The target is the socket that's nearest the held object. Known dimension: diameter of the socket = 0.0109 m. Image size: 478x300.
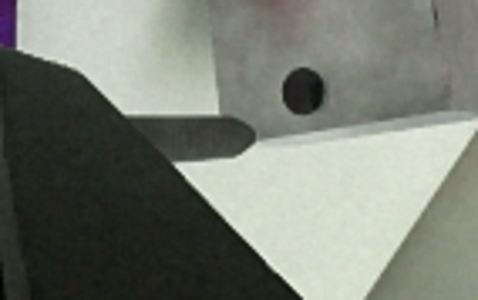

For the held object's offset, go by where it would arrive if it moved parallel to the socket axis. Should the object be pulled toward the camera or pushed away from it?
pushed
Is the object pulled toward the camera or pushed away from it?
pulled
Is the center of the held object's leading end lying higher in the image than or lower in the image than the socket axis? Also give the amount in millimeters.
lower, 10.2 mm
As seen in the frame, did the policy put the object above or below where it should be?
Below
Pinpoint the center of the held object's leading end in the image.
[247, 136]
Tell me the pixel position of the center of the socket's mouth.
[302, 91]
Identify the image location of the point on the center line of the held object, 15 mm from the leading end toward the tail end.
[199, 138]
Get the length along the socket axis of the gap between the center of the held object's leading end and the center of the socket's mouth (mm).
25.8 mm
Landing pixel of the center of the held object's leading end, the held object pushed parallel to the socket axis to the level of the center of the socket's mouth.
[311, 137]
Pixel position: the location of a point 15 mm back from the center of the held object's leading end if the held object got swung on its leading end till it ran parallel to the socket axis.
[199, 136]
